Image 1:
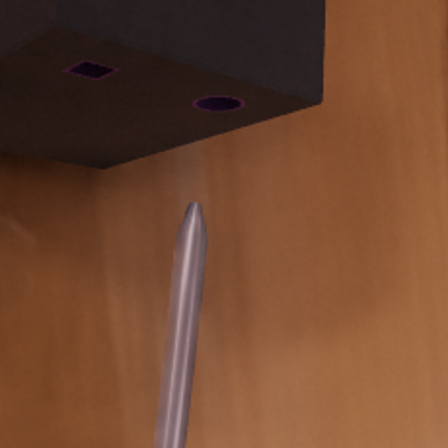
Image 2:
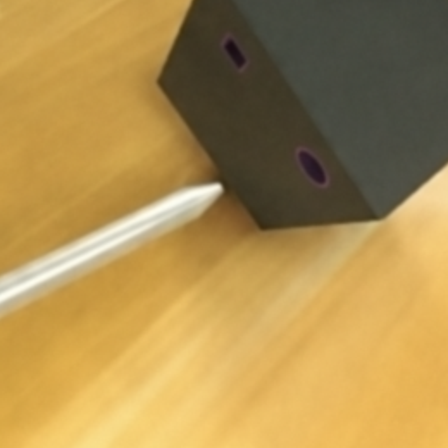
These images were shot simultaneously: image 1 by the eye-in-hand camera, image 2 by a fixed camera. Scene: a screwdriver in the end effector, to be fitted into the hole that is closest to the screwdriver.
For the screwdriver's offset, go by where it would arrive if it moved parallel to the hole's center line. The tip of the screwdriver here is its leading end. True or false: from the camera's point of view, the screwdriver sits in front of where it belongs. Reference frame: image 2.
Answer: True
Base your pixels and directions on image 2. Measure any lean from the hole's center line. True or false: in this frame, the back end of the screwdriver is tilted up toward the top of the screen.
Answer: True
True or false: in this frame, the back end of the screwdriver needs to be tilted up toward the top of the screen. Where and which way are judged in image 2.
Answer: False
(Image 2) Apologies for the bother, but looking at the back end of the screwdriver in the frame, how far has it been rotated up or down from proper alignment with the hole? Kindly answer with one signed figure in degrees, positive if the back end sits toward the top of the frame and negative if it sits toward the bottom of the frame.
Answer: +9°
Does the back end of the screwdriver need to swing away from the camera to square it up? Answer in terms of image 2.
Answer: Yes
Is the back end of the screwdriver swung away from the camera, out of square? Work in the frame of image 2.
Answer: No
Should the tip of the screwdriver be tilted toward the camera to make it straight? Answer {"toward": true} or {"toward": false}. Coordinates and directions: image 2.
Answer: {"toward": true}
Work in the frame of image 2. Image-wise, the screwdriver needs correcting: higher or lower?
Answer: Lower
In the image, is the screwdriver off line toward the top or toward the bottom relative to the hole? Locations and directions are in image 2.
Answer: Toward the top
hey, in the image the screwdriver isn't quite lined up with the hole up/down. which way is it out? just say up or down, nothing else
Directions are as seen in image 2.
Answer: up
